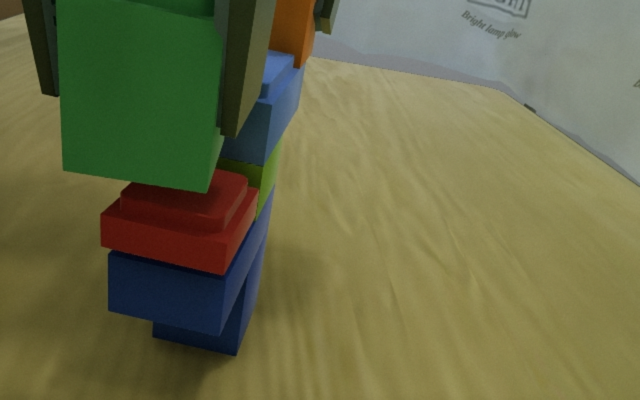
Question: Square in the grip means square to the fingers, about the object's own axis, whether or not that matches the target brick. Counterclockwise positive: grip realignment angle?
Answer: -9°
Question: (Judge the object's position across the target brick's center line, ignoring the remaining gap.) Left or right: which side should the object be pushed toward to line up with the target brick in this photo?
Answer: right
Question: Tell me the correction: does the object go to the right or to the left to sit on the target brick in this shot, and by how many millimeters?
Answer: To the right, 9.3 millimeters
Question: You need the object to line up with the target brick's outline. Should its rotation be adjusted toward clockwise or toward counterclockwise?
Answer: It should be adjusted toward clockwise.
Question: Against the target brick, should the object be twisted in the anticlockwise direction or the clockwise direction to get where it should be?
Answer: clockwise
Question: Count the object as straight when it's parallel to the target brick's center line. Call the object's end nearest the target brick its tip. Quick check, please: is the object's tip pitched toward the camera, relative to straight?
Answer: No
